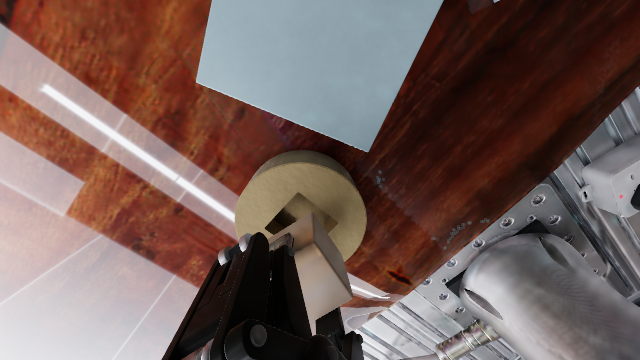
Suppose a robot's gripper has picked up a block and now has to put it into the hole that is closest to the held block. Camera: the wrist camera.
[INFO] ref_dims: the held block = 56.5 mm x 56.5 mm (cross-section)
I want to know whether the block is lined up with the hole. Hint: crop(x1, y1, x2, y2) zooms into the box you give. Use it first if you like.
crop(230, 140, 450, 360)
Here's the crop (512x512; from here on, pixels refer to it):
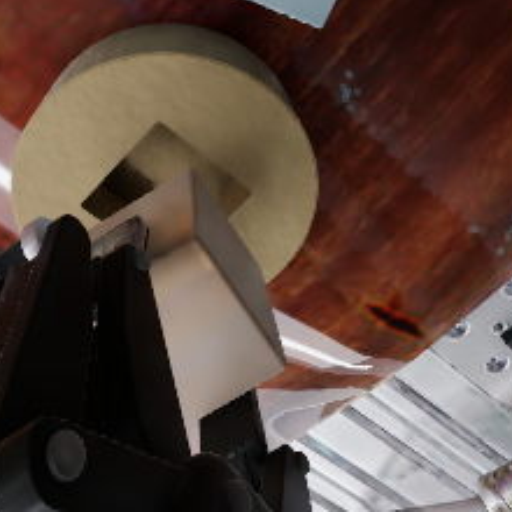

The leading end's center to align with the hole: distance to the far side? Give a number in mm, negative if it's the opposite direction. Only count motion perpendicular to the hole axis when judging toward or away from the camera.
-8.8

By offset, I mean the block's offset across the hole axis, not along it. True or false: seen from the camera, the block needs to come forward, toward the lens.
True

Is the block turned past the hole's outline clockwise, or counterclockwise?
clockwise

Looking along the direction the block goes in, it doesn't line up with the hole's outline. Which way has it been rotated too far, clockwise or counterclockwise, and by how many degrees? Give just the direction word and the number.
clockwise 17

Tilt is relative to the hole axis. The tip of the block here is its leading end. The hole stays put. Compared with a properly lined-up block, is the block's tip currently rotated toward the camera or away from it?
The tip is rotated 9° away from the camera.

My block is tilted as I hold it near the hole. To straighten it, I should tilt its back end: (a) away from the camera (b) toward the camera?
a

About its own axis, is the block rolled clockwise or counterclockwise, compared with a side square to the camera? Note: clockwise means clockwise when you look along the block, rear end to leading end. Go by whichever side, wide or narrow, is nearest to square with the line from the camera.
counterclockwise

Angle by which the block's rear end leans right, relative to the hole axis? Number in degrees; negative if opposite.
0
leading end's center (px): [171, 252]
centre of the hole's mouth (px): [166, 199]
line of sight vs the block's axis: 30°
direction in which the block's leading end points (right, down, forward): [-0.06, -0.22, 0.97]
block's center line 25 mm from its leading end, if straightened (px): [169, 295]
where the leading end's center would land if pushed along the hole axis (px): [172, 215]
